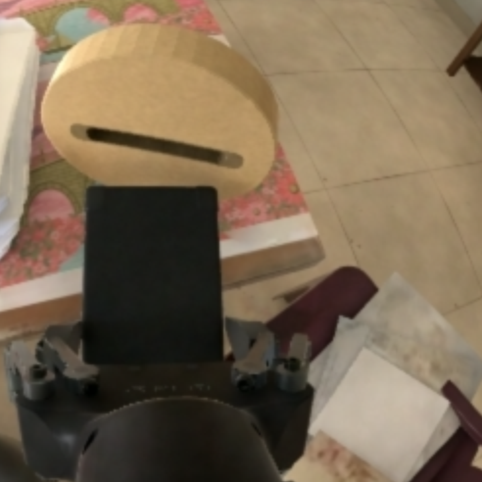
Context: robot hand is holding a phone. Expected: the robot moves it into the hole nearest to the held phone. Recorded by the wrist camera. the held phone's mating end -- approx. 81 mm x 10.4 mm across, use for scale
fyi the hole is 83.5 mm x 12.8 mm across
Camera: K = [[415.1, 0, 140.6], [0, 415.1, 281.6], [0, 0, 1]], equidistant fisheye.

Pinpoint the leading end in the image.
(151, 185)

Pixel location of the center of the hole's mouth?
(155, 144)

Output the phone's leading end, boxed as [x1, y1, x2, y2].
[86, 183, 215, 189]

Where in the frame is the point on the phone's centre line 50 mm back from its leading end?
(152, 264)

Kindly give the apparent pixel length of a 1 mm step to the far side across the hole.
1.0

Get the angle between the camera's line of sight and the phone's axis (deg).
64°

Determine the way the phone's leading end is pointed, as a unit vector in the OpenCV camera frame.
[-0.01, -0.98, 0.22]

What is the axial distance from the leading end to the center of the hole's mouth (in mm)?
15 mm

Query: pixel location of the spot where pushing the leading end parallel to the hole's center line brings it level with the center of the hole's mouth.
(156, 165)

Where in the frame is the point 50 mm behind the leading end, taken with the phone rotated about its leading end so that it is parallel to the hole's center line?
(133, 261)

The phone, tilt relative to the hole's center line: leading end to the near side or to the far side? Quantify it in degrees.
Near side, 3°

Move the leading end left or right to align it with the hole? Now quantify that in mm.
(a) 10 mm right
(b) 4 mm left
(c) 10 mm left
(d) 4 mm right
b

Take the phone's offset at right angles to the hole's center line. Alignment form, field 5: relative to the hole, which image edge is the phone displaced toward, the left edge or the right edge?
Right edge

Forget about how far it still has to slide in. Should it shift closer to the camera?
Yes

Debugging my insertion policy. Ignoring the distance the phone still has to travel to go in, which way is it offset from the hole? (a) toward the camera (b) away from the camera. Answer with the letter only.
b

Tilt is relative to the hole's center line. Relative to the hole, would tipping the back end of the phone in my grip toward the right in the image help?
No

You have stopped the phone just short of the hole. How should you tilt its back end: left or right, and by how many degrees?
Left, 13°
